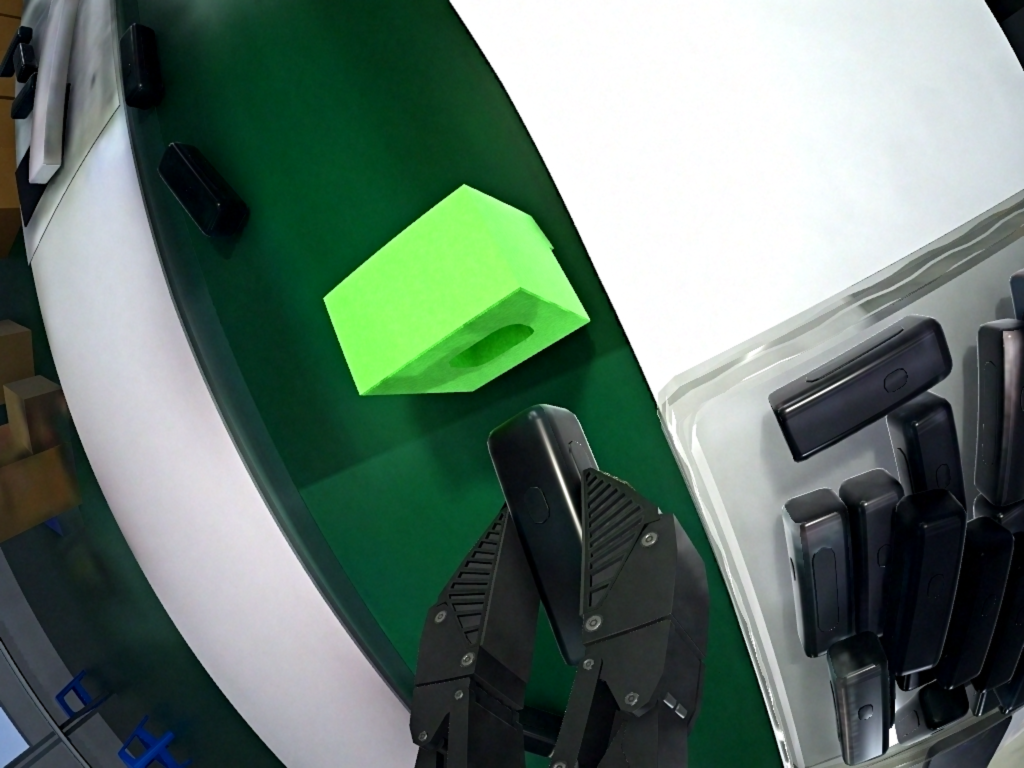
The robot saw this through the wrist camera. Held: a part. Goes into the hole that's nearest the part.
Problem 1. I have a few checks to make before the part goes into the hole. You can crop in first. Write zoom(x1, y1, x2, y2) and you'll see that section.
zoom(320, 300, 680, 660)
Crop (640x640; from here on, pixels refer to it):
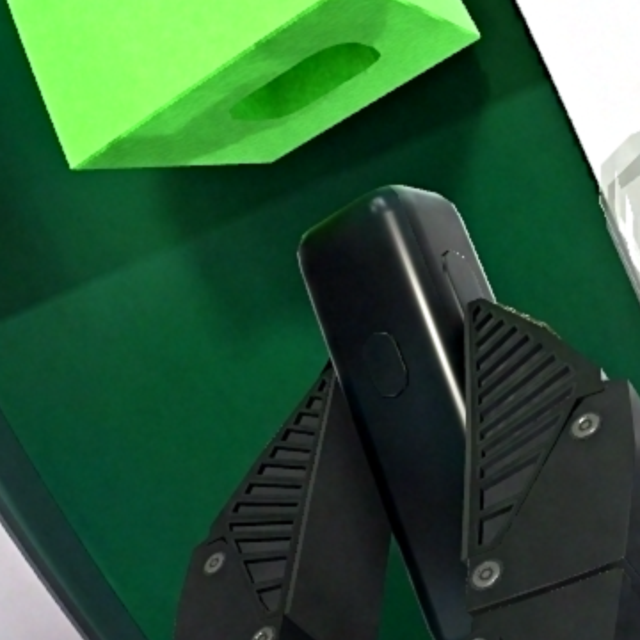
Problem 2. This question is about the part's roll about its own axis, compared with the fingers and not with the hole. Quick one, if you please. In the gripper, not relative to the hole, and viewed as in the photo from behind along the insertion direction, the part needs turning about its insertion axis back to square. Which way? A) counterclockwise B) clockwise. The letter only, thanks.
B
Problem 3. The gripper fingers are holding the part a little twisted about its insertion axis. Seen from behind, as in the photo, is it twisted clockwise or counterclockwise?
Counterclockwise
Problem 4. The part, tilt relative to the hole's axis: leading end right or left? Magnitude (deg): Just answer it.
right, 5.1°
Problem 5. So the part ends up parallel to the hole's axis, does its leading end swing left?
yes
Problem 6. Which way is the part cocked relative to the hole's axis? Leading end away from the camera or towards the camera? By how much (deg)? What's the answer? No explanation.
away, 14.2°
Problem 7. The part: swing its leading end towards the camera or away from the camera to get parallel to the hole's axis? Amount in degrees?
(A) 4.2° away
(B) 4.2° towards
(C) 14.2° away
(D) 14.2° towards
D
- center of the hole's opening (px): (306, 84)
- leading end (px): (371, 214)
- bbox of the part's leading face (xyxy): [287, 175, 450, 245]
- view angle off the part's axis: 70.0°
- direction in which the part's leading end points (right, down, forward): [-0.32, -0.85, 0.42]
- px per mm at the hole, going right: 4.2
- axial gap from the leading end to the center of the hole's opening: 34 mm
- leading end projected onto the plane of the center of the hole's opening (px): (306, 84)
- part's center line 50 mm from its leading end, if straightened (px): (467, 410)
